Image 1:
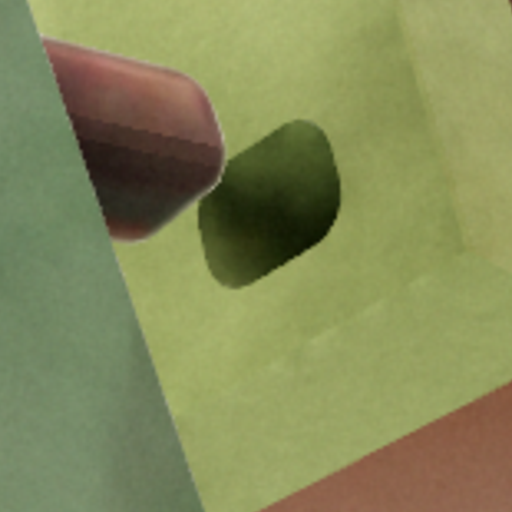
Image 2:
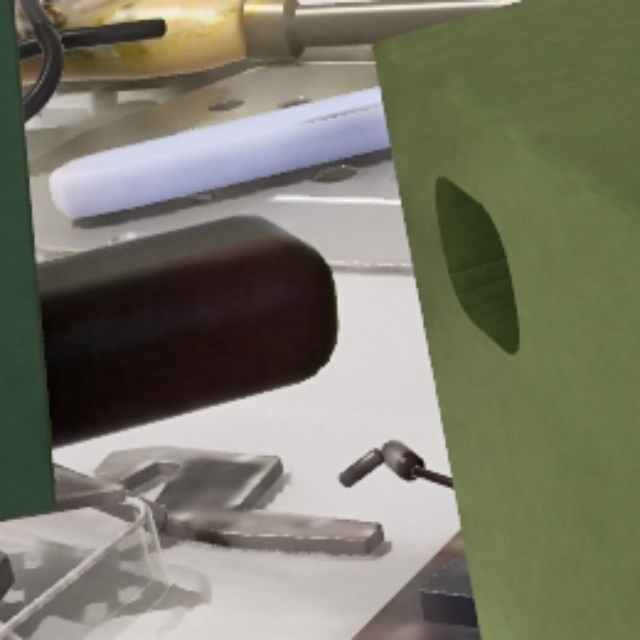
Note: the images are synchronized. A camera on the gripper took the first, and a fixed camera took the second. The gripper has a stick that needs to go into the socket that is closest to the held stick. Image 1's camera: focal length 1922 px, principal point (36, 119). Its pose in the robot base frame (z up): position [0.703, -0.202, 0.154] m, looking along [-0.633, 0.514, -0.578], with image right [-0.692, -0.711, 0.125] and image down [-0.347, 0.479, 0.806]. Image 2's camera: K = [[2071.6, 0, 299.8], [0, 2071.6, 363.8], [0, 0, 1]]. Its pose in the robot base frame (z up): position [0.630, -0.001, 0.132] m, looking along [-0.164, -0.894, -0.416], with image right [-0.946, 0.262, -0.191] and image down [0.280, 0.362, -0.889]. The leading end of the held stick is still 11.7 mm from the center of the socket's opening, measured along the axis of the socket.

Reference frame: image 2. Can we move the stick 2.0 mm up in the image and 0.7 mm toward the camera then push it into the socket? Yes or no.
No. That move goes the wrong way. Tilt the stick's tail end 3 degrees down in the image and 9 degrees away from the camera, pivoting on its leading end. Move the stick 2.0 mm down in the image and 0.7 mm toward the camera. Then push it straight in.
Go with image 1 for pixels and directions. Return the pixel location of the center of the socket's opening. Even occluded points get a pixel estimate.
(266, 203)
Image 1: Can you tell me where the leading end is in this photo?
(183, 164)
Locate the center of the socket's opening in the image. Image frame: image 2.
(476, 264)
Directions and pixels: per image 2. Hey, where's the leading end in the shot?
(314, 286)
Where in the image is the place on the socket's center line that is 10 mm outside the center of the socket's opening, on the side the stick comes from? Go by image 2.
(346, 304)
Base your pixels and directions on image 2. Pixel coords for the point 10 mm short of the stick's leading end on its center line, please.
(184, 319)
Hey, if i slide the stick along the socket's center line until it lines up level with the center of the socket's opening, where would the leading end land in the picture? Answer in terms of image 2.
(465, 239)
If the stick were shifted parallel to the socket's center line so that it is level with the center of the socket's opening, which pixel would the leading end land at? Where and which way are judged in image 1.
(283, 211)
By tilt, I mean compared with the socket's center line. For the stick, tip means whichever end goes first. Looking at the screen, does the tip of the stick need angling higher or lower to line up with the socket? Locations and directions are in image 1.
Lower
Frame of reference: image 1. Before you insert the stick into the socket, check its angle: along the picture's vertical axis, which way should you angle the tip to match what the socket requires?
Down
